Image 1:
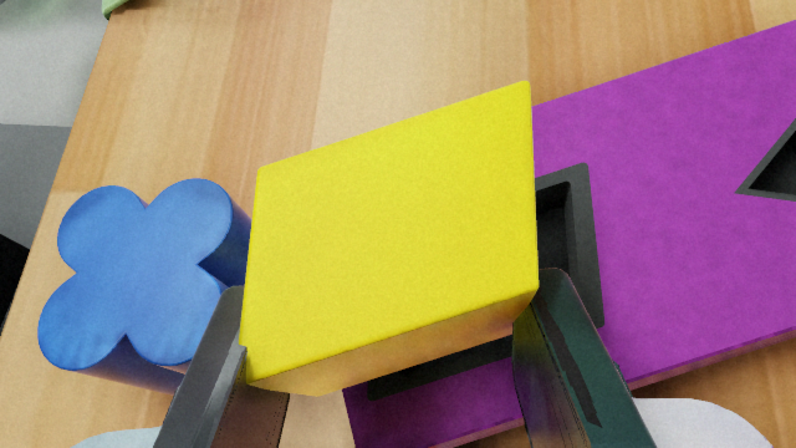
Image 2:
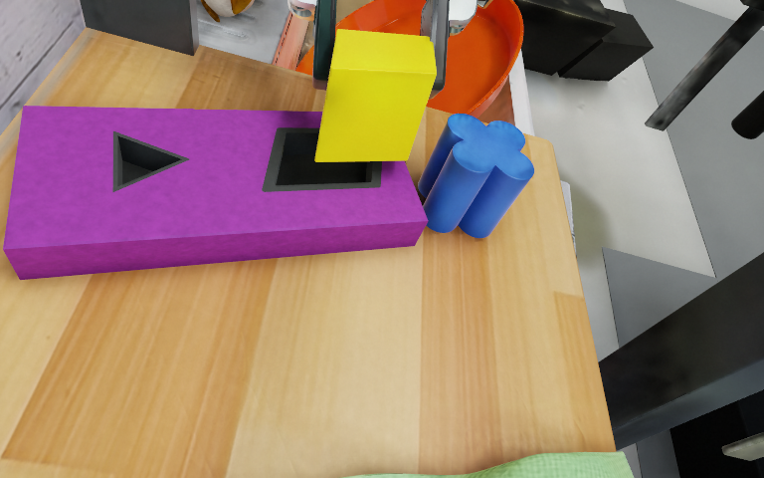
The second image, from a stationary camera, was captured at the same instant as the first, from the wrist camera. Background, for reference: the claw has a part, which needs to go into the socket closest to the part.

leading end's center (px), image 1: [415, 288]
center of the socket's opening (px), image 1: [483, 274]
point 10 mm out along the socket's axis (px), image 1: [482, 257]
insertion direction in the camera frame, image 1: [0.15, 0.41, 0.90]
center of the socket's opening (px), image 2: [328, 157]
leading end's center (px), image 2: [363, 140]
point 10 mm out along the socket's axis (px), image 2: [332, 139]
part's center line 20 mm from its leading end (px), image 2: [374, 99]
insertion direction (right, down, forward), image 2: [-0.26, 0.58, 0.77]
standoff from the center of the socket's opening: 8 mm
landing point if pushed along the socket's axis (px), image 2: [359, 154]
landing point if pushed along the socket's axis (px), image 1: [420, 301]
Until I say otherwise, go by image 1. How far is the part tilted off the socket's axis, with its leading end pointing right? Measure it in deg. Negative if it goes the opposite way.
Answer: -1
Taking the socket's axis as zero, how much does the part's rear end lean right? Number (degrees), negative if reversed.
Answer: 1
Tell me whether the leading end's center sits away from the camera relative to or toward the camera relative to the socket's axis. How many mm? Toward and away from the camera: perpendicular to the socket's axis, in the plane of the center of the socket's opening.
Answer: 3 mm toward
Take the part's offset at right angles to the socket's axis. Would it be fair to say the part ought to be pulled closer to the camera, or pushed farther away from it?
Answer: pushed
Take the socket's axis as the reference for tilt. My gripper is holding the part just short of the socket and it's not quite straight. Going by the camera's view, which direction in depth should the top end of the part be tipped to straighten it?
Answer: Away from the camera
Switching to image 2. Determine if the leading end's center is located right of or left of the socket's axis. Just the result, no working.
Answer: right
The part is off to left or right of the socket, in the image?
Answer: Right
